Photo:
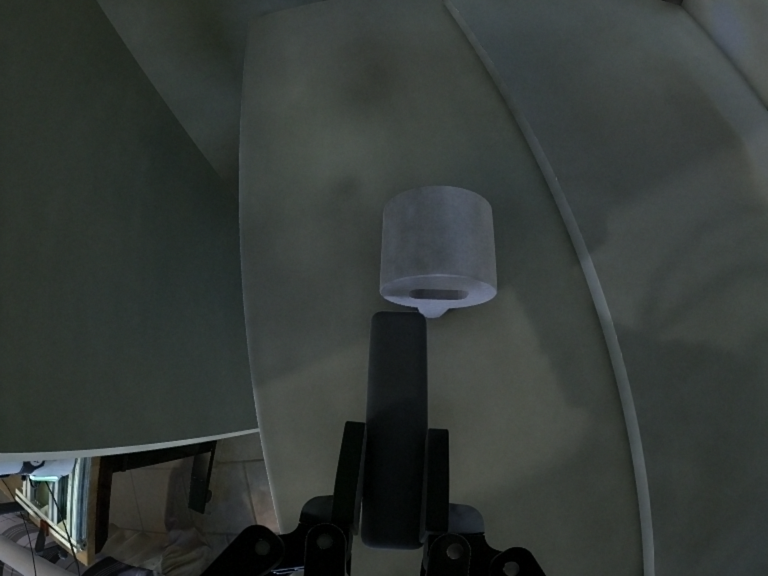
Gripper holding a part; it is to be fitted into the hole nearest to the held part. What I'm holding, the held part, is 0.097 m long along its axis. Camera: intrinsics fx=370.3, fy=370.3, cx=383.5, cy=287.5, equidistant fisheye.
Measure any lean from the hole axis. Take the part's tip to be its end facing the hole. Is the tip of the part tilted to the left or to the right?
The tip is tilted to the left.
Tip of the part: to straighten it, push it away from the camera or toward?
Toward
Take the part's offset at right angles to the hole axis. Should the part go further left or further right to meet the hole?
right
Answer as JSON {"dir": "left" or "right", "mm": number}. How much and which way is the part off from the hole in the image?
{"dir": "left", "mm": 17.1}
